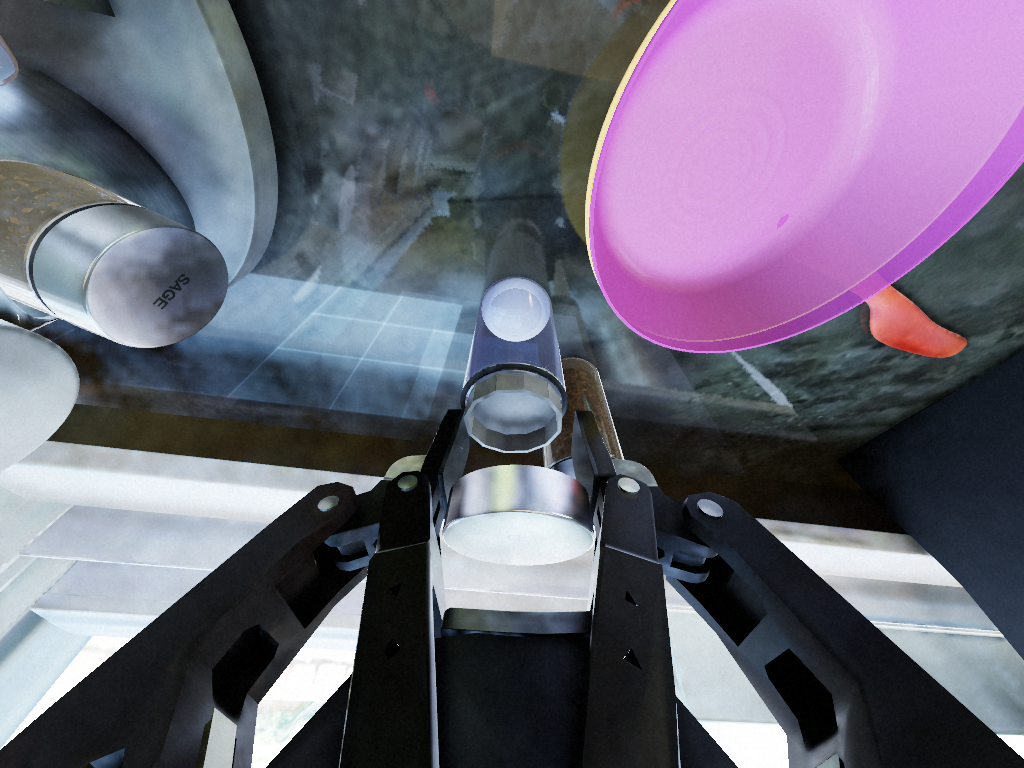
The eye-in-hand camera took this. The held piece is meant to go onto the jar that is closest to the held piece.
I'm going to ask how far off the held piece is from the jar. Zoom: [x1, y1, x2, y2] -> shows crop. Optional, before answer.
[320, 340, 610, 630]
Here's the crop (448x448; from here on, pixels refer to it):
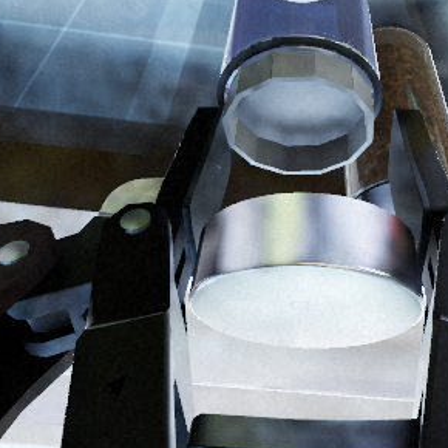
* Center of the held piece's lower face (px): [306, 248]
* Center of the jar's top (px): [298, 131]
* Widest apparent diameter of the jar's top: 152 px
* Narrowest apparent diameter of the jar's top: 98 px
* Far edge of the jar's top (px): [298, 175]
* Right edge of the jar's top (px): [374, 132]
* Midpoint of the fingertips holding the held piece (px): [308, 133]
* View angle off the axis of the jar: 50 deg
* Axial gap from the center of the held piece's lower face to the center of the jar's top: 28.5 mm
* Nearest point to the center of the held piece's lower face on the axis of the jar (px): [295, 241]
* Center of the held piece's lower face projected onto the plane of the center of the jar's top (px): [307, 138]
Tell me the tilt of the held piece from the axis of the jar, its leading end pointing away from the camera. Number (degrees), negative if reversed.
-2
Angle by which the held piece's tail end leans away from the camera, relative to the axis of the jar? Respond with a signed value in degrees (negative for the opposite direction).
2
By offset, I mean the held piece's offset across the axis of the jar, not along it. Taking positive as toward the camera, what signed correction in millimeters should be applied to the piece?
+2.9 mm
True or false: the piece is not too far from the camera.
False
